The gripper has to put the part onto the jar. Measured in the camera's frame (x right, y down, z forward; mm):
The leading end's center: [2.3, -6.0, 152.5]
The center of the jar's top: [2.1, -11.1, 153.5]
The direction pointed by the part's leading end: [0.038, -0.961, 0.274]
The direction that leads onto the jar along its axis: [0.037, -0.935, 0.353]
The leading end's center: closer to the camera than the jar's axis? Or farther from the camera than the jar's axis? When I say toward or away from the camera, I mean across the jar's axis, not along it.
farther

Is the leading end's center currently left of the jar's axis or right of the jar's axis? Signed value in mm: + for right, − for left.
0.4

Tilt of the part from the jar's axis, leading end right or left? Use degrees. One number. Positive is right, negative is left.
0

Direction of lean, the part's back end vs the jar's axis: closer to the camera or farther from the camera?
farther
